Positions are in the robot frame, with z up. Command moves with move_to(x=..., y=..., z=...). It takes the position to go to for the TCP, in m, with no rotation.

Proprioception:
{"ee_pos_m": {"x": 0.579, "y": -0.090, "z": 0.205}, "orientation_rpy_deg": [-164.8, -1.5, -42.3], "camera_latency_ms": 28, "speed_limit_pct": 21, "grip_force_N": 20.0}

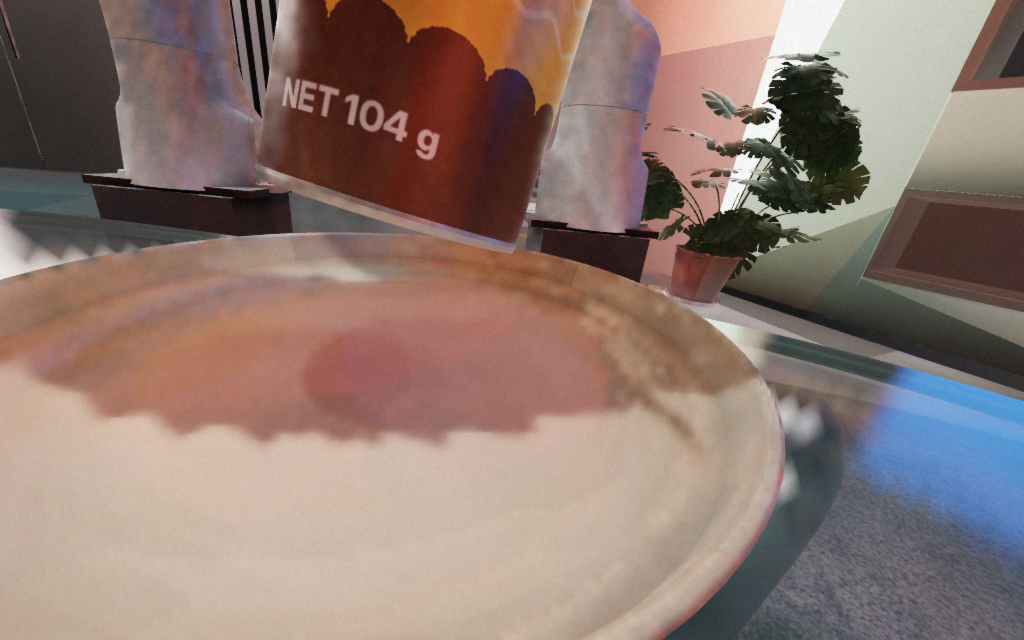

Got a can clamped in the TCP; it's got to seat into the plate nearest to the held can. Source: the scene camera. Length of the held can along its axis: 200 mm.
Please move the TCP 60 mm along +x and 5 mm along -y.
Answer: move_to(x=0.639, y=-0.095, z=0.205)
